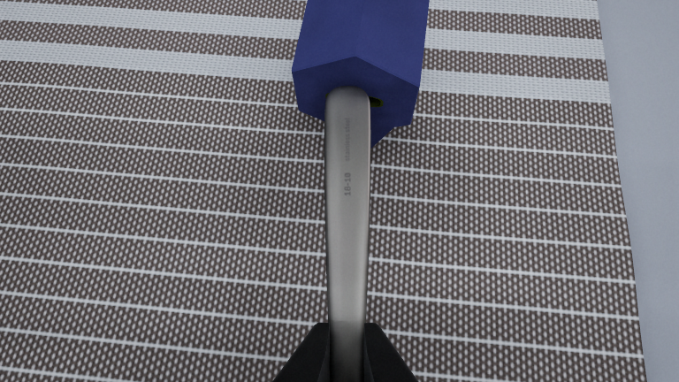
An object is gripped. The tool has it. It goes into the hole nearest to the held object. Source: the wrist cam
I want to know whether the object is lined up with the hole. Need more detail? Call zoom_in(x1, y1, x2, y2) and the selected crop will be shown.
zoom_in(220, 30, 450, 260)
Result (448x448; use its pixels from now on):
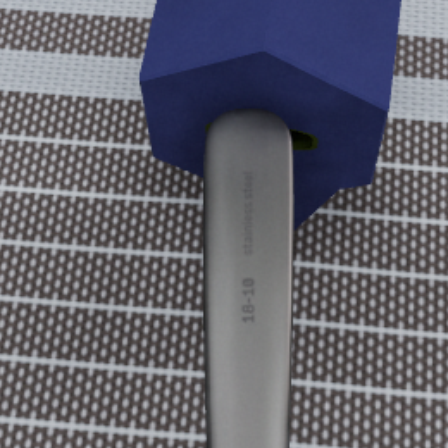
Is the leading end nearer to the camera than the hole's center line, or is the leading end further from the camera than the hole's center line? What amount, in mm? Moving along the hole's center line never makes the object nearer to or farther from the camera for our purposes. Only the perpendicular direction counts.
nearer, 7 mm
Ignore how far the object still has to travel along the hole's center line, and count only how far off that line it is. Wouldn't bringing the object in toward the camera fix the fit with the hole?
No
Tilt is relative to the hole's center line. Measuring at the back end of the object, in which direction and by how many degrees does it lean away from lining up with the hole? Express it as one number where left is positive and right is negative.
-8°
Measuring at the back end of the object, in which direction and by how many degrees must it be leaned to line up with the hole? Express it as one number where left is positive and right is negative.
+8°
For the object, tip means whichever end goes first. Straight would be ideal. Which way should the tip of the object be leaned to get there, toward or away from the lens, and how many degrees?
Toward the lens, 4°
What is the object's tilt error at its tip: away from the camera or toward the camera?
The tip is off by 4° away from the camera.
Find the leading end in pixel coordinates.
[248, 109]
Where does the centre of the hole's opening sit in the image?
[261, 136]
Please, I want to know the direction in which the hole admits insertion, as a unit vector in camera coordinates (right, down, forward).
[0.15, -0.91, 0.37]
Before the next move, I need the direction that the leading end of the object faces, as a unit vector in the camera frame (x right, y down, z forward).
[0.01, -0.90, 0.43]
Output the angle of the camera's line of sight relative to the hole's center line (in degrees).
57°
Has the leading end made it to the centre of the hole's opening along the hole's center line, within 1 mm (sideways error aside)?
yes
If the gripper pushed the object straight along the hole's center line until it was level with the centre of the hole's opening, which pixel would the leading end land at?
[249, 108]
